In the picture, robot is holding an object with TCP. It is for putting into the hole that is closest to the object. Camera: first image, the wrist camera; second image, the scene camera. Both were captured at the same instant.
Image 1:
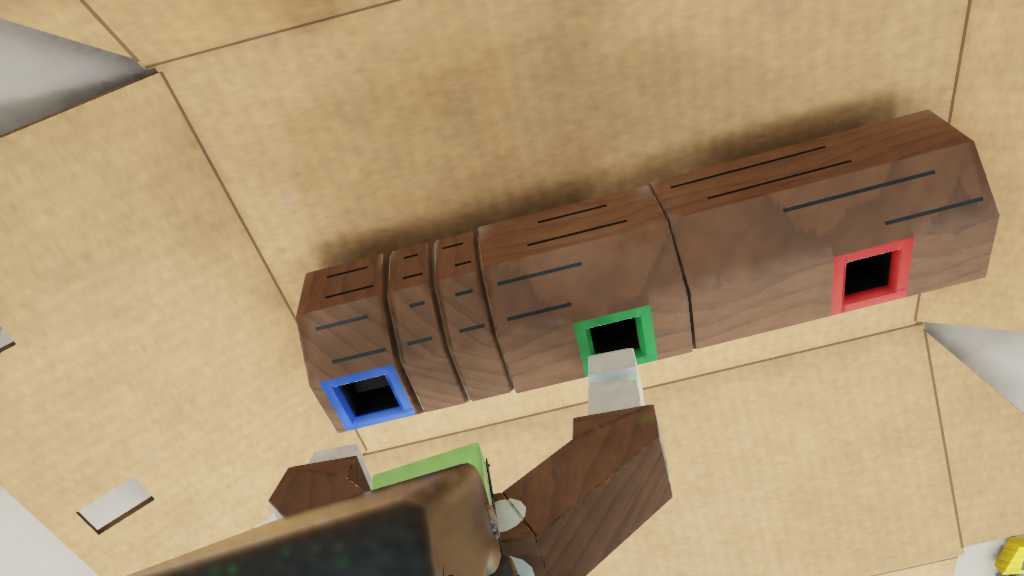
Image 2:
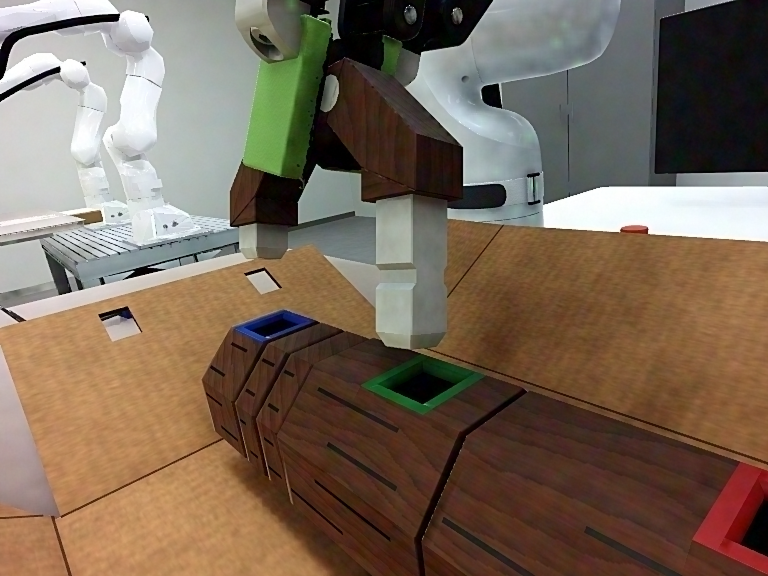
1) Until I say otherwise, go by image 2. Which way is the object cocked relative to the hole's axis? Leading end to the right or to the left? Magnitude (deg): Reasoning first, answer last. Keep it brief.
Leading end at [411, 346]
50 mm back along its center line: [411, 131]
If it were straight, that would be at [385, 122]
The difference has a component of 26.3 px to the right
At about 4.6 px/mm, that's 26.3 / 4.6 = 5.7 mm
Its tail end leans asin(5.7 / 50) = 7° that way, so its leading end points to the left
Final answer: Left, 7°
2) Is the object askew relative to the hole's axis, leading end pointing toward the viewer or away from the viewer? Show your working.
If it were straight, the object would be seen about 66° from end-on
It's seen about 83° from end-on
Its tail end leans 83 - 66 = 17° away from the viewer, so its leading end points toward the viewer
Final answer: Toward
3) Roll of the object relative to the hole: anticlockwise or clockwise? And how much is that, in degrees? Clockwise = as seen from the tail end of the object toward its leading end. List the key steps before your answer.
Across its leading end, its midline runs from [396, 344] to [427, 348]
Matched to the hole, that would run from [396, 344] to [426, 348]
So it's rolled about 2° anticlockwise
Final answer: Anticlockwise, 2°
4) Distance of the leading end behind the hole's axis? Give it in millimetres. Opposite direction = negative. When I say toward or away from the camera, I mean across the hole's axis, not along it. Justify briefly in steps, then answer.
Image 2: leading end at [411, 346], hole at [422, 380]
Image 1: leading end at [614, 365], hole at [616, 342]
Let g be the gap along the axis, d the offset away from image 2's camera, and s the offset to the right in image 2
s ≈ -1.7 mm
In image 2 it looks 8.0 mm out along the axis: 0.88 g + 0.47 d = 8.0
In image 1 it looks 5.6 mm out along the axis: 0.69 g - 0.53 d - 0.48 s = 5.6
Solving: g = 8.2 mm, d = 1.7 mm
Final answer: 1.7
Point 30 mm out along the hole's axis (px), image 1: [644, 424]
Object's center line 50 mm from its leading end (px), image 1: [623, 486]
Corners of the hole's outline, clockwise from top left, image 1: [587, 329], [638, 317], [644, 354], [595, 366]
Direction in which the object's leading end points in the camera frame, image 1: [0.10, -0.39, 0.91]
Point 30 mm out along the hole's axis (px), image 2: [408, 256]
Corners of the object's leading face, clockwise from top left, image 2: [380, 346], [411, 343], [441, 346], [411, 350]
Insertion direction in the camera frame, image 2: [0.12, 0.95, 0.29]
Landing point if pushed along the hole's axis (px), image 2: [414, 377]
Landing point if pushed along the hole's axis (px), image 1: [608, 345]
